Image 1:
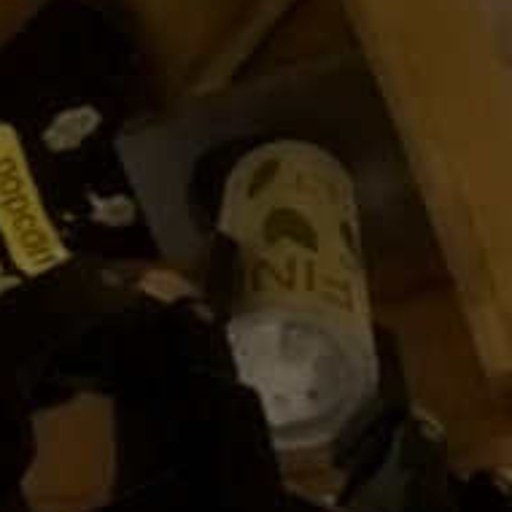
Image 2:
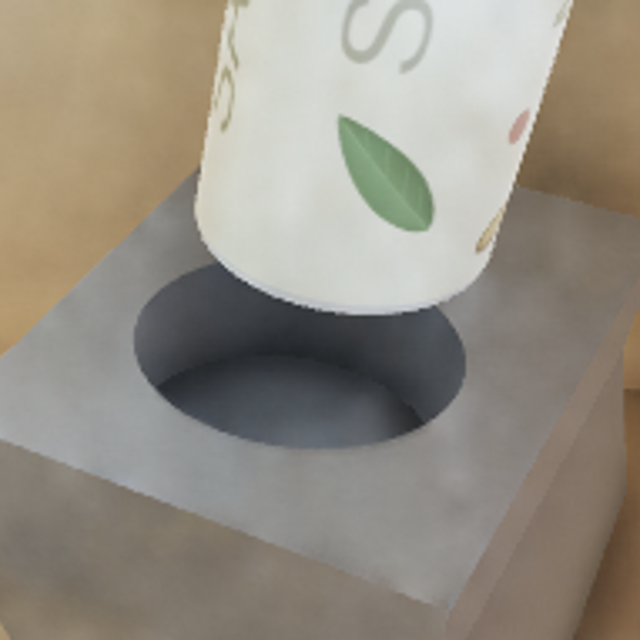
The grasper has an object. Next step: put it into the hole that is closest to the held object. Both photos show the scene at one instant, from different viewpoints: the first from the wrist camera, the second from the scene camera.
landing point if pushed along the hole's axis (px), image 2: (328, 294)
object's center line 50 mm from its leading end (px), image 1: (287, 281)
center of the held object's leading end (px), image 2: (338, 235)
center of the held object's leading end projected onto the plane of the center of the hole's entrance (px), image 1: (290, 185)
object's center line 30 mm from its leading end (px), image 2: (388, 25)
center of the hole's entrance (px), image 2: (297, 344)
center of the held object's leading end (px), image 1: (289, 197)
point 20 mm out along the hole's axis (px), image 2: (318, 215)
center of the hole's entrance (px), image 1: (252, 199)
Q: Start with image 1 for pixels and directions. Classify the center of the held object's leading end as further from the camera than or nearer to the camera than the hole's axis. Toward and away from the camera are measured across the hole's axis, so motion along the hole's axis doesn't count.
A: nearer
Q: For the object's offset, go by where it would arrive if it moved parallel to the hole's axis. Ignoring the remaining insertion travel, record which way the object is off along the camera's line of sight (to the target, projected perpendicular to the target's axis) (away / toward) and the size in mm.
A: Toward, 6.9 mm
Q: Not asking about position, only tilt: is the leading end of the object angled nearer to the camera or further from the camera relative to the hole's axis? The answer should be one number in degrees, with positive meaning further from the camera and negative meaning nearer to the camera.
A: -2
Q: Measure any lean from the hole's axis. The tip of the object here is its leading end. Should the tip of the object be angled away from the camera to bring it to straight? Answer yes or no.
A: yes
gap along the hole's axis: 9.6 mm
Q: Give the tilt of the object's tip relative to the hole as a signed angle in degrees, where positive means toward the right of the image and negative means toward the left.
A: -2°
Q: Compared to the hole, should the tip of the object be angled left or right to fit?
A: Right.
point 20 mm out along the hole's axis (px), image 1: (247, 225)
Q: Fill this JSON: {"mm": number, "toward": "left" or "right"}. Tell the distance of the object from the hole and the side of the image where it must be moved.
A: {"mm": 11.6, "toward": "left"}
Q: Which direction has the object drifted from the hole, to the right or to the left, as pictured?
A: It has drifted to the right.
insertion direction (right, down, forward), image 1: [0.08, -0.43, 0.90]
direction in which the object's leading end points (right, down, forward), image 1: [0.05, -0.48, 0.88]
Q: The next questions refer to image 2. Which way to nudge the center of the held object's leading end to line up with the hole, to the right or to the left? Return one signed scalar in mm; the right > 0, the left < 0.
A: -3.0
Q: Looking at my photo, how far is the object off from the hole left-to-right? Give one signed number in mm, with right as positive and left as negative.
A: +3.0 mm
